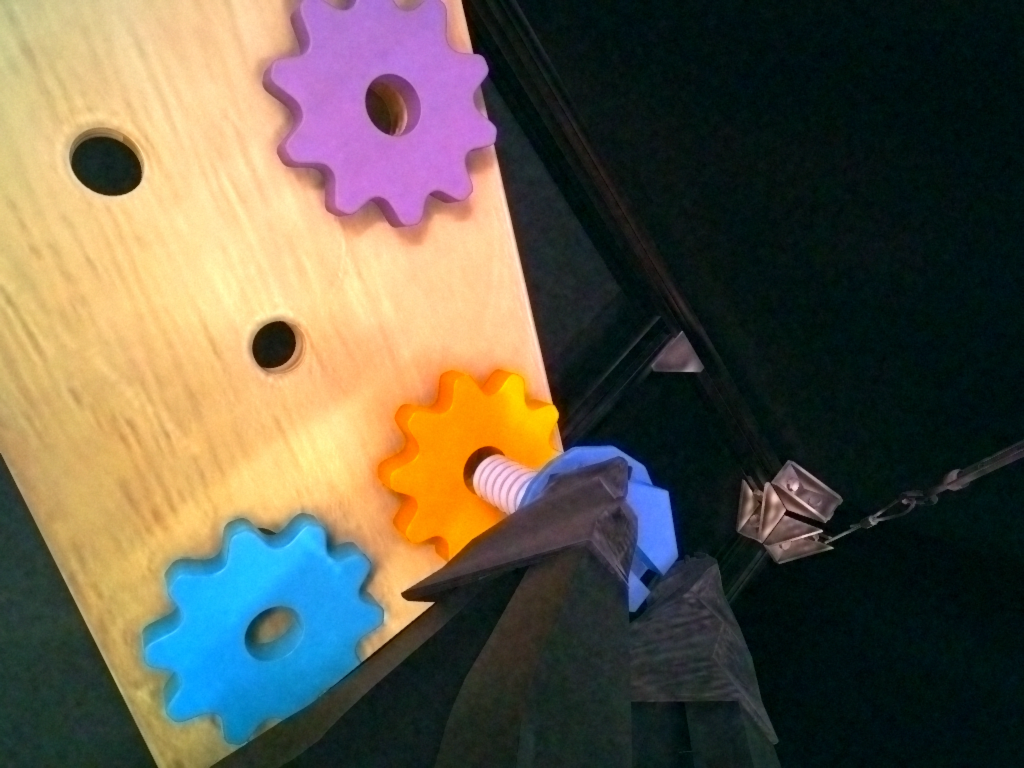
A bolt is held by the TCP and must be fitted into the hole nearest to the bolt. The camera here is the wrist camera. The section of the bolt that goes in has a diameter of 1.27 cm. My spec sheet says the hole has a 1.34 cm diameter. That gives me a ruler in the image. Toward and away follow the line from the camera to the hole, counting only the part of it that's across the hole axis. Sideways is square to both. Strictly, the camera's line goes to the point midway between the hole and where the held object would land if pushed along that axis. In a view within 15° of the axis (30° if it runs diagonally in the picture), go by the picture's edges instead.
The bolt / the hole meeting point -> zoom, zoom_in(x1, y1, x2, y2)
zoom_in(440, 410, 570, 540)
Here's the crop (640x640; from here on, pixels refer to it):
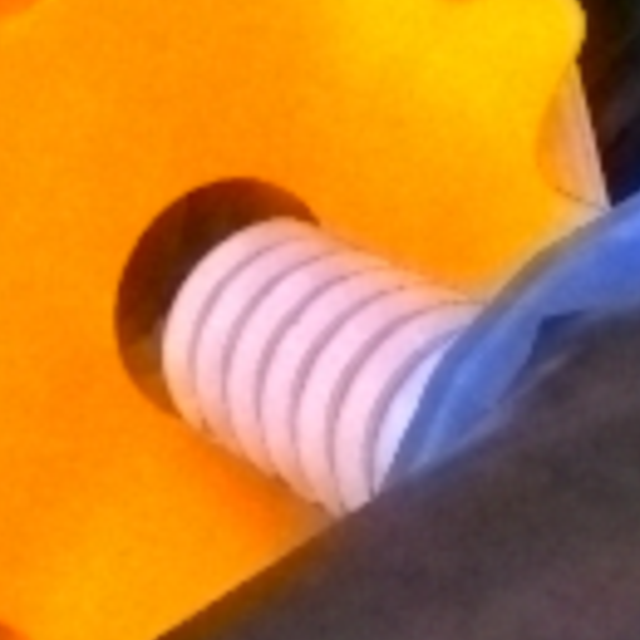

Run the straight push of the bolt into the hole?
No. Tilt the bolt's back end 5.3 degrees farther from the camera, pivoting on its leading end. Then push it straight in.

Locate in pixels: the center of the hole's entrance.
(228, 300)

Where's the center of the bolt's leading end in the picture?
(257, 316)

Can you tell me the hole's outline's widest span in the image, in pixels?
252 px

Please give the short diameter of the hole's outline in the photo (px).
208 px

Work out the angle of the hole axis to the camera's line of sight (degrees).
32.9 degrees

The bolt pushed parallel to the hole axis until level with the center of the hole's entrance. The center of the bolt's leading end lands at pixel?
(224, 299)
